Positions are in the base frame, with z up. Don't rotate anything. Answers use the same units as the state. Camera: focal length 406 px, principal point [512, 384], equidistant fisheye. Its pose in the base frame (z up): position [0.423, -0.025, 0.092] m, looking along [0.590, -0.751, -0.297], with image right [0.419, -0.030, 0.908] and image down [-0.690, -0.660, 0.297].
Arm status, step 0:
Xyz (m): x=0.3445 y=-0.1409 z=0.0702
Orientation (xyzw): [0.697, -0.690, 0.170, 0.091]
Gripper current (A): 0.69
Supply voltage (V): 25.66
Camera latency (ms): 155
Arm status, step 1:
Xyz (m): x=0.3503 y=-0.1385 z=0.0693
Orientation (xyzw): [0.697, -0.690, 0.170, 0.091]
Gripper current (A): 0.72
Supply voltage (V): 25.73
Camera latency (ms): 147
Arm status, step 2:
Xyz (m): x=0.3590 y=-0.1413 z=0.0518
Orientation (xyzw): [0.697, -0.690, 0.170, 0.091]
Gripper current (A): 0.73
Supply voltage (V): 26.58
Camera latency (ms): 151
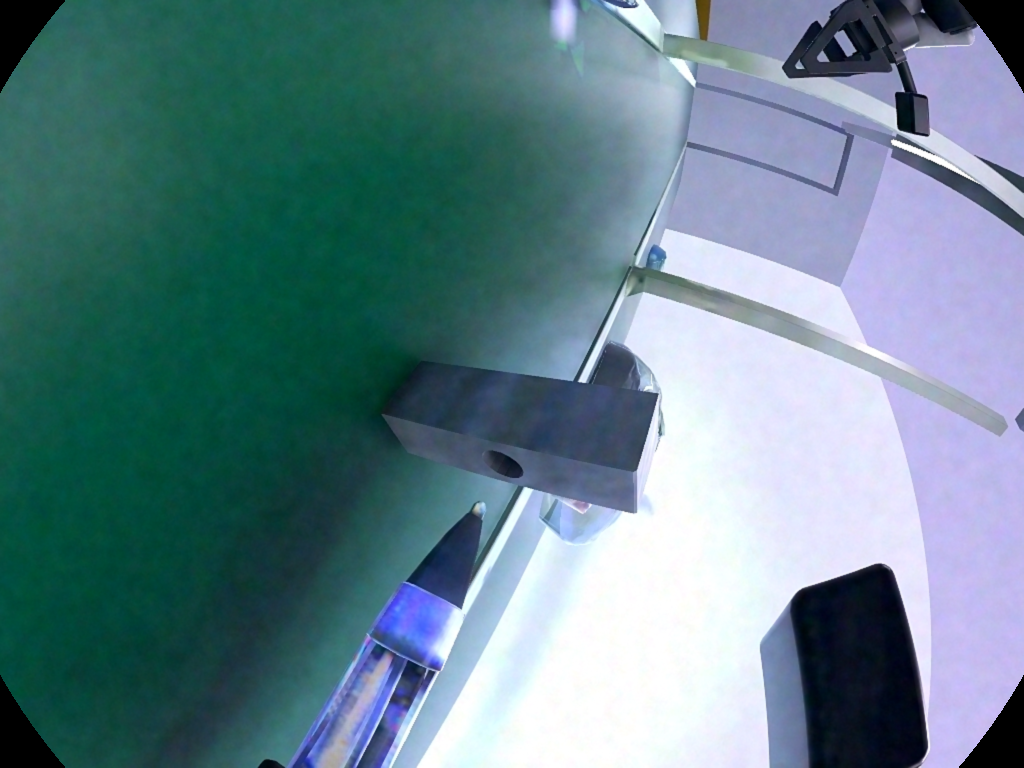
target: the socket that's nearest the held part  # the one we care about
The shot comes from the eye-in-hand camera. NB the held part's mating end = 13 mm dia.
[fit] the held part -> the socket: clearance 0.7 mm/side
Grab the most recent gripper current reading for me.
0.73 A
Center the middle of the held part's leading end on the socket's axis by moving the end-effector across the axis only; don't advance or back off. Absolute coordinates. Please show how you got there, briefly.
Now at x=0.3590 y=-0.1413 z=0.0518
Move by x=0.0000 y=0.0026 z=0.0006
x: 0.3590 + 0.0000 = 0.3590
y: -0.1413 + 0.0026 = -0.1387
z: 0.0518 + 0.0006 = 0.0524
=> x=0.3590 y=-0.1387 z=0.0524
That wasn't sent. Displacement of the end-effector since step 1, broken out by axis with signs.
x=0.0087 y=-0.0028 z=-0.0175
